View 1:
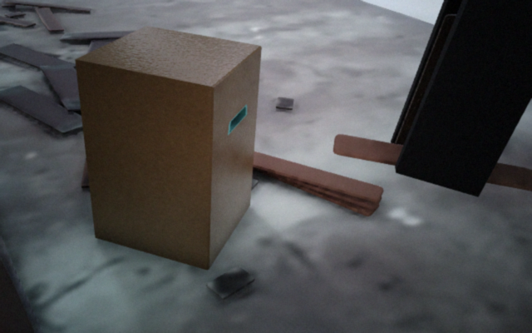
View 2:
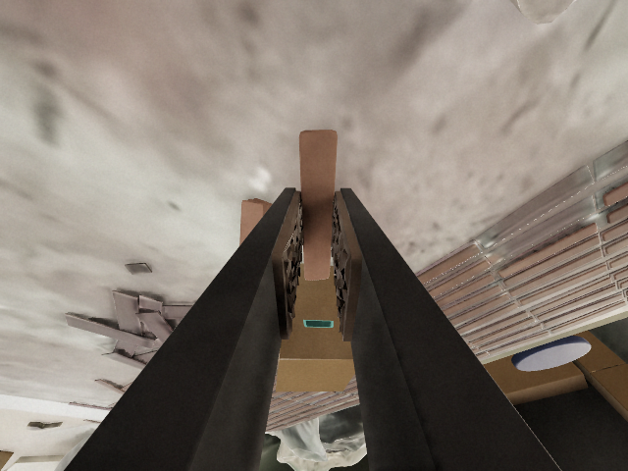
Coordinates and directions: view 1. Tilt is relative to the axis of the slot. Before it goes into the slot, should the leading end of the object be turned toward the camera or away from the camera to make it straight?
away
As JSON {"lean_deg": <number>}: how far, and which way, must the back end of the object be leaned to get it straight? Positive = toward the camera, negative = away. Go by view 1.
{"lean_deg": 9}
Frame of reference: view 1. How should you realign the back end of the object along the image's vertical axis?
Tilt it down
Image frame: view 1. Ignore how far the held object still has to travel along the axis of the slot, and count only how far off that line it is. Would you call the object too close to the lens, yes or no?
No
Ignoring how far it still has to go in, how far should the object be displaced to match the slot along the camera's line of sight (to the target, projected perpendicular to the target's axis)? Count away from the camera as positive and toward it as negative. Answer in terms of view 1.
-7.1 mm
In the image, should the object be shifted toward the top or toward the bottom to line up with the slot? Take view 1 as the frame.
Toward the top
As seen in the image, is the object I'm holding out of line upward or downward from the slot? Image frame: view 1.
downward
